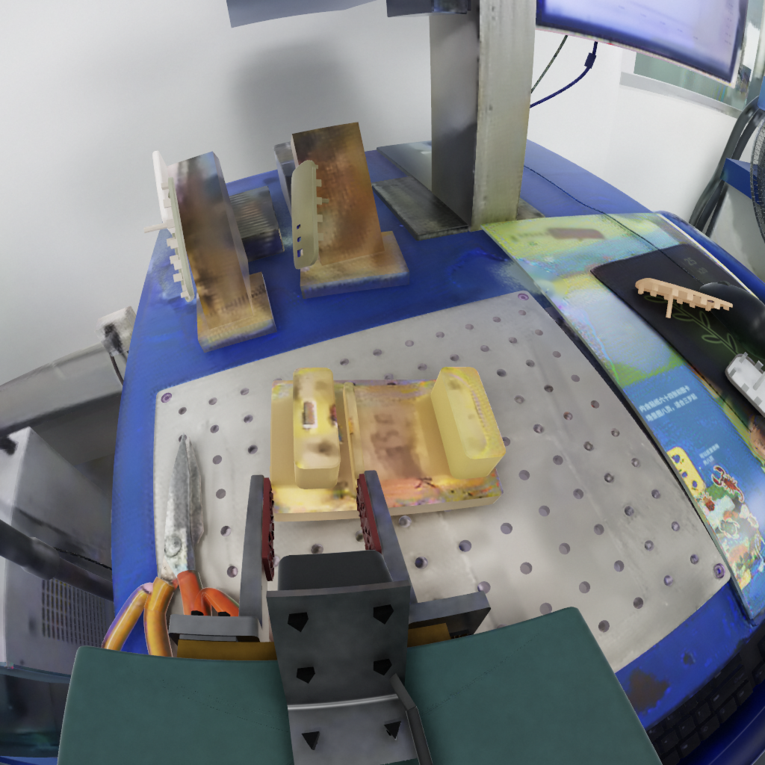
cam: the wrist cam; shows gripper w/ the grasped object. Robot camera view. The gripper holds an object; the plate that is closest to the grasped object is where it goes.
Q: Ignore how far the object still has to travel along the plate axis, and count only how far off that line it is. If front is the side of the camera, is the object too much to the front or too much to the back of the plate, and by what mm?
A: Too much to the back, 18.1 mm.
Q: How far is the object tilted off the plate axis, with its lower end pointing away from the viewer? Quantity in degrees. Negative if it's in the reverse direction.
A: 0
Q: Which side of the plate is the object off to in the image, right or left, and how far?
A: Left, 17.5 mm
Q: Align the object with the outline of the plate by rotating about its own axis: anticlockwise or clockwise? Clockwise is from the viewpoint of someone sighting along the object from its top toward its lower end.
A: anticlockwise
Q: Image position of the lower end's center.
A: [380, 449]
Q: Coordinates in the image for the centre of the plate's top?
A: [415, 495]
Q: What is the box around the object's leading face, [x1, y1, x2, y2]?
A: [272, 391, 495, 522]
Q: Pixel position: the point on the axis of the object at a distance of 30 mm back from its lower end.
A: [390, 416]
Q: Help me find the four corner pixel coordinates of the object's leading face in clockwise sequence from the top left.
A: [273, 393], [460, 391], [495, 504], [272, 522]
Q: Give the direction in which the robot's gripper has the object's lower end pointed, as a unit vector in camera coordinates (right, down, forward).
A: [-0.16, 0.64, 0.75]
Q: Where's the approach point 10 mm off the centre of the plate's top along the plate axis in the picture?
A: [416, 487]
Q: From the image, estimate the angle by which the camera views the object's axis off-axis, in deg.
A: 32°
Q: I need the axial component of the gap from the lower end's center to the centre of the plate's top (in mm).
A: 20.6 mm
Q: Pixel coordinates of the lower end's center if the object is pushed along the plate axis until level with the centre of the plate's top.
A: [382, 467]
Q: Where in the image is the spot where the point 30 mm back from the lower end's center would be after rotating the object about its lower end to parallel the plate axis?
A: [375, 416]
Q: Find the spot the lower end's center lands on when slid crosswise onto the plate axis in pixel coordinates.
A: [416, 478]
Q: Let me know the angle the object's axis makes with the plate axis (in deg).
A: 13°
